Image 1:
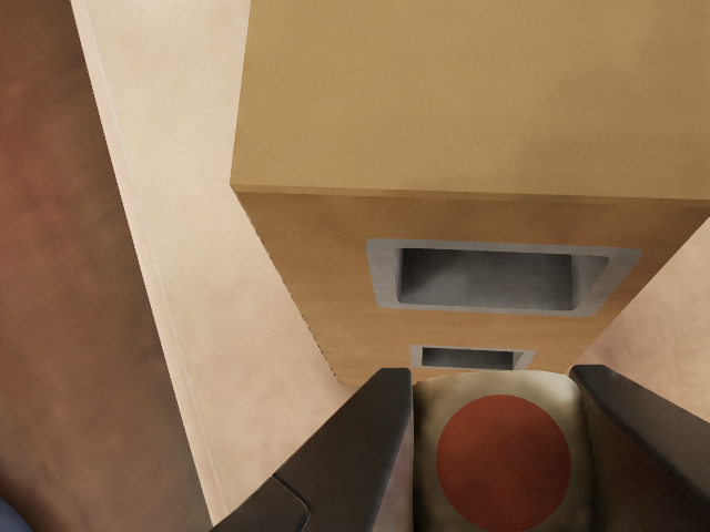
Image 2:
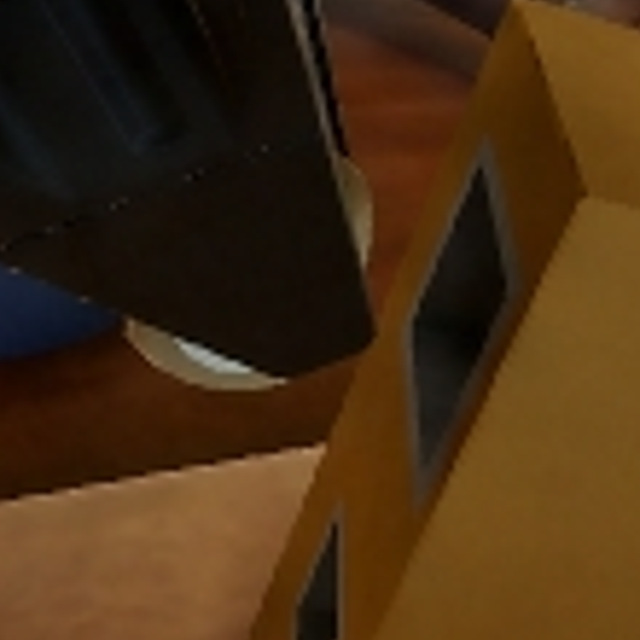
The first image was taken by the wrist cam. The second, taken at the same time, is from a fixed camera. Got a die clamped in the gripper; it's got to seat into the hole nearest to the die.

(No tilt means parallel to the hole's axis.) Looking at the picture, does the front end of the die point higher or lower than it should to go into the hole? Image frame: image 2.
higher

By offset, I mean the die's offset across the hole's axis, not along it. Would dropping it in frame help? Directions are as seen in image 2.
Yes

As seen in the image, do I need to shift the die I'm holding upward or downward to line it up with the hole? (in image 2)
downward

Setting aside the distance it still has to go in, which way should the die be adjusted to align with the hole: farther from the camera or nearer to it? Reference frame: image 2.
Farther

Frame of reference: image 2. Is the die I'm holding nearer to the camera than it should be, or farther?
It's nearer than it should be.

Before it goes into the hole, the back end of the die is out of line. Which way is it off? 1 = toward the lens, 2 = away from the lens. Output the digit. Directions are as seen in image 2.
1

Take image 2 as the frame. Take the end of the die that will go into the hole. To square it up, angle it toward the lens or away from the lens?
Toward the lens
